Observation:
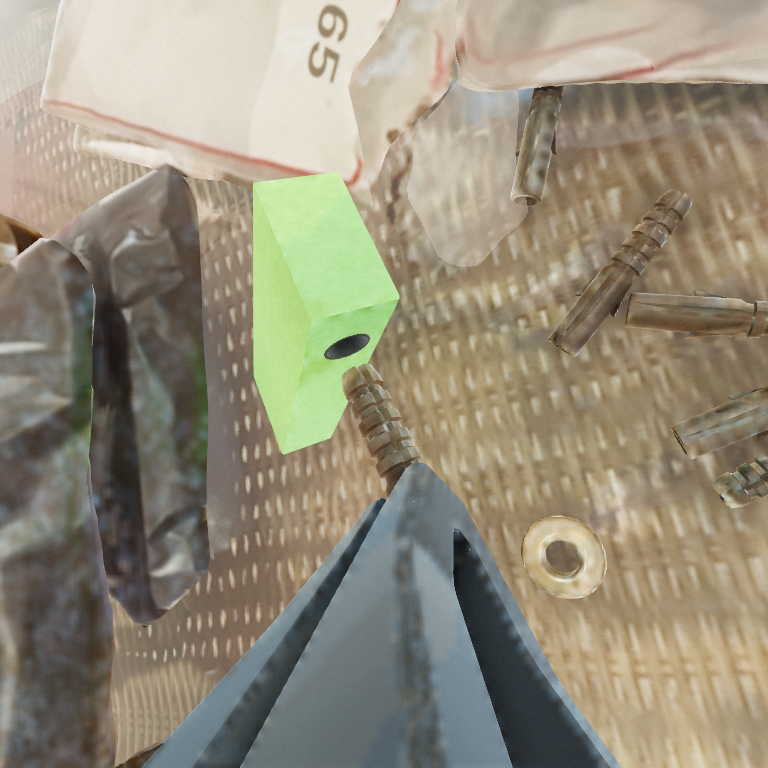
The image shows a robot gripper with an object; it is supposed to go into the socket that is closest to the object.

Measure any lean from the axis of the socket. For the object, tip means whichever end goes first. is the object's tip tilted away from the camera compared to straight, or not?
yes

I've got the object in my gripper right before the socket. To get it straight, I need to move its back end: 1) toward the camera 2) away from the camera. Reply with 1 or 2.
2

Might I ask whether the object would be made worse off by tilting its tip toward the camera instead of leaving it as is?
No

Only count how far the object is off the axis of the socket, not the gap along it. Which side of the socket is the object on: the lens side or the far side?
the lens side

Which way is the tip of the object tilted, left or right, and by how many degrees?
Left, 1.6 degrees

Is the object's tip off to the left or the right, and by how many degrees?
The left, 1.6°

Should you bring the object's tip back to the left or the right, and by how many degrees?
The right, 1.6°
